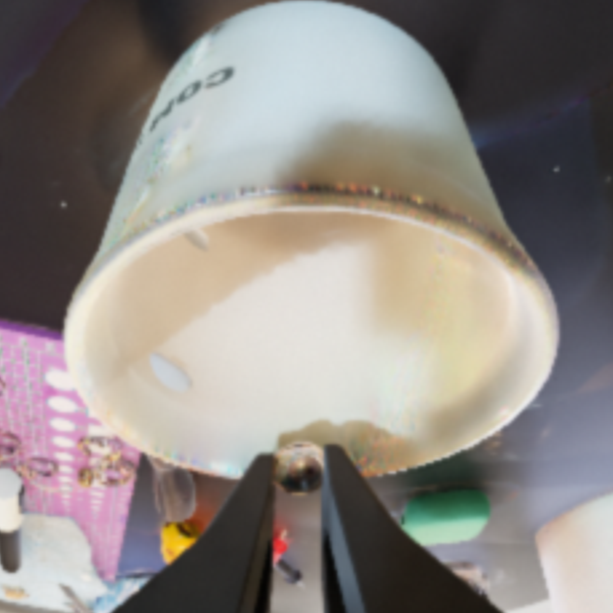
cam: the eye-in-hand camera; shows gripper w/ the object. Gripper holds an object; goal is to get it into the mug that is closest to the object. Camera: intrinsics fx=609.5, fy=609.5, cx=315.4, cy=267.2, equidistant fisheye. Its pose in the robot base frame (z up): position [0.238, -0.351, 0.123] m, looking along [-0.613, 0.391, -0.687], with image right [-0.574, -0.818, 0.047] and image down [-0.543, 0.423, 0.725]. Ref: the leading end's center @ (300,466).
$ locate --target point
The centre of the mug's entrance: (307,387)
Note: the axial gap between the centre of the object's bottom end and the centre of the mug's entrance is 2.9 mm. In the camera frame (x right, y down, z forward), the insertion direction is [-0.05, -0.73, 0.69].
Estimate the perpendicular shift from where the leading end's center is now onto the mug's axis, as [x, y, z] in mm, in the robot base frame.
[17.8, -14.5, 0.0]
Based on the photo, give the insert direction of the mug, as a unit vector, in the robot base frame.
[0.00, 0.00, -1.00]
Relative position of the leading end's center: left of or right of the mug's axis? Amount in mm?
2 mm left
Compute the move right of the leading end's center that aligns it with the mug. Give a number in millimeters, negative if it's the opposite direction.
2
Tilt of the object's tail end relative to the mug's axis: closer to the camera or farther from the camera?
Closer
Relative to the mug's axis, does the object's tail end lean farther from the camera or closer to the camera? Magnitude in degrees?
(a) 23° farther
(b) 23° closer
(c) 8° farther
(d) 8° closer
b
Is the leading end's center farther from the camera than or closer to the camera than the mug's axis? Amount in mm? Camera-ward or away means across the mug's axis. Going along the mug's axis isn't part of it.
23 mm farther
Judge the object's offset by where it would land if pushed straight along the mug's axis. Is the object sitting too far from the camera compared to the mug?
Yes
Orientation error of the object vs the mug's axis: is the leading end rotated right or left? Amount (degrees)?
0°
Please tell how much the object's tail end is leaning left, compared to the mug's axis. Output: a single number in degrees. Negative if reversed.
0
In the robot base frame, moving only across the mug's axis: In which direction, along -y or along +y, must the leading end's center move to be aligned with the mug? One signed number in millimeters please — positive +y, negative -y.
-15
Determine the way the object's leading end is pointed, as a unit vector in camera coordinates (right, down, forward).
[-0.05, -0.40, 0.91]
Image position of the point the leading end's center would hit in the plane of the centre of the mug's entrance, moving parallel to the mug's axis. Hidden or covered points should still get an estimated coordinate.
(299,452)
